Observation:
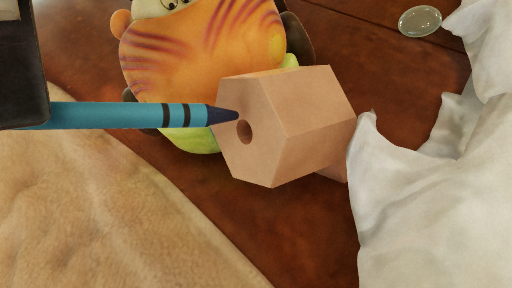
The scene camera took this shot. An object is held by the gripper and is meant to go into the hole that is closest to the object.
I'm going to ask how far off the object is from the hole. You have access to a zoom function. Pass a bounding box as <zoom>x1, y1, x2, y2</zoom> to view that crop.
<zoom>150, 50, 280, 180</zoom>
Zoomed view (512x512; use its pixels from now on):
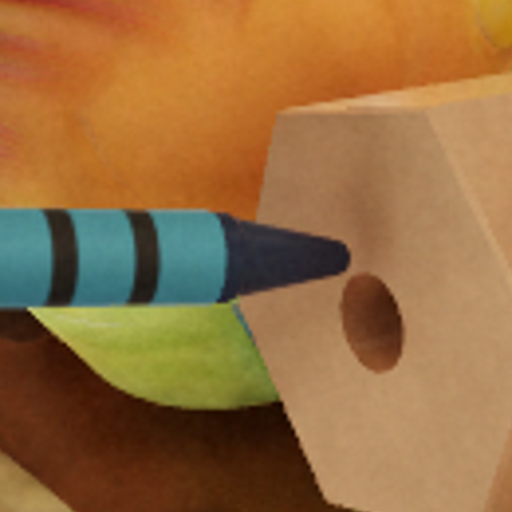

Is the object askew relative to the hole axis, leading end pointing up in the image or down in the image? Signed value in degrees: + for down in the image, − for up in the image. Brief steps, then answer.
Leading end at (347, 257)
20 mm back along its center line: (119, 257)
If it were straight, that would be at (143, 306)
The difference has a component of 54.1 px up in the image
At about 12.78 px/mm, that's 54.1 / 12.78 = 4.2 mm
Its rear end leans asin(4.2 / 20) = 12° that way, so its leading end points down in the image
=> +12

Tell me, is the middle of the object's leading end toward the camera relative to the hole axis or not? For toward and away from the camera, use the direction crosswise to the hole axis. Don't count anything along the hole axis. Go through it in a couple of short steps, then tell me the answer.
Leading end at (347, 257), hole at (371, 323)
Gap along the axis ≈ 2.2 mm
Pushed straight in, it lands at (367, 253)
Its miss has a component of 13.1 px toward the camera
Scale that way ≈ 6.81 px/mm
Offset = 13.1 / 6.81 = 1.9 mm
=> Yes

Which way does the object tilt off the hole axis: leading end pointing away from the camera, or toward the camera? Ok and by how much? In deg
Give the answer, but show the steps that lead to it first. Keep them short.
If it were straight, the object would be seen about 54° from end-on
It's seen about 64° from end-on
Its rear end leans 64 - 54 = 10° away from the camera, so its leading end points toward the camera
=> Toward, 10°
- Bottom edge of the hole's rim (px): (384, 373)
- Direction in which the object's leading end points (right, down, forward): [0.88, -0.03, 0.47]
